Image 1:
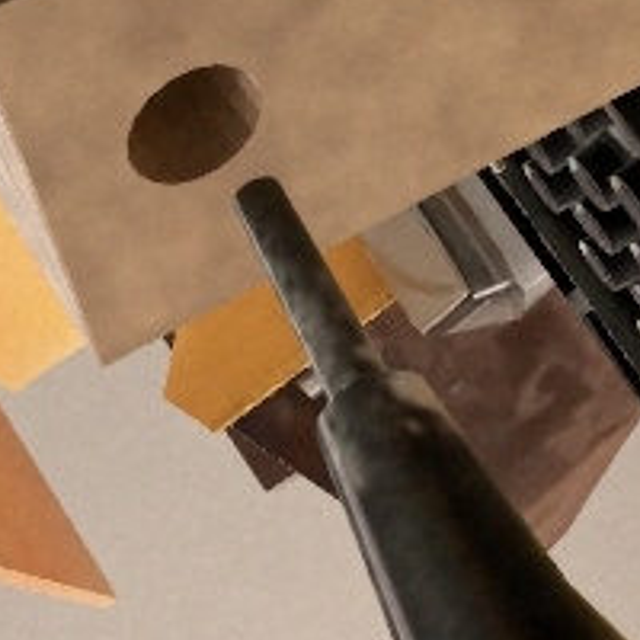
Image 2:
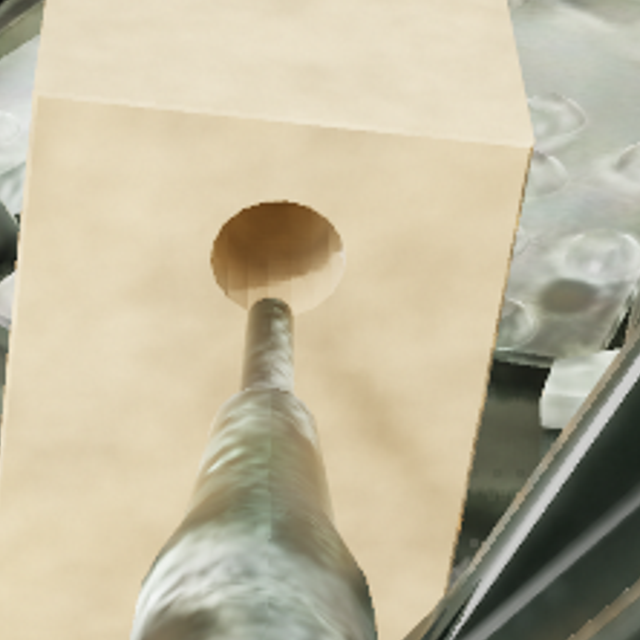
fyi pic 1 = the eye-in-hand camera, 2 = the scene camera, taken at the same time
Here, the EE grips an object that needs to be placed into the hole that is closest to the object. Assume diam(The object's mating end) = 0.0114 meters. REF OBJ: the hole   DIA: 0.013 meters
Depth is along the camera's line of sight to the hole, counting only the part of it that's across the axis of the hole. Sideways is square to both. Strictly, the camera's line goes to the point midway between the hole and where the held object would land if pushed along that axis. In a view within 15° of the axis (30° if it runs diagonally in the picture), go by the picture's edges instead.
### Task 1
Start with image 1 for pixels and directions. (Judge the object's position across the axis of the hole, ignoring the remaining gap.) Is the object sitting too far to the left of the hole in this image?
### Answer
No
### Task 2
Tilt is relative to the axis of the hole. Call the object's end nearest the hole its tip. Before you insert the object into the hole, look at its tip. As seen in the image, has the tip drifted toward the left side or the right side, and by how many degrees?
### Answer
The right side, 7 degrees
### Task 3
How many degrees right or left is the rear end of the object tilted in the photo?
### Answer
7° left.
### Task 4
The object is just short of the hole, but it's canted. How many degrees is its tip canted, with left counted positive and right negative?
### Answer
-7°
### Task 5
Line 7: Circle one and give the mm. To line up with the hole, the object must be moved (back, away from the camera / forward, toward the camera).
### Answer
Forward, toward the camera, 0.9 mm
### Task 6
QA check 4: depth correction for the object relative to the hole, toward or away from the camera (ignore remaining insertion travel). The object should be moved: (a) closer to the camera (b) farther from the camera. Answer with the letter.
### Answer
a
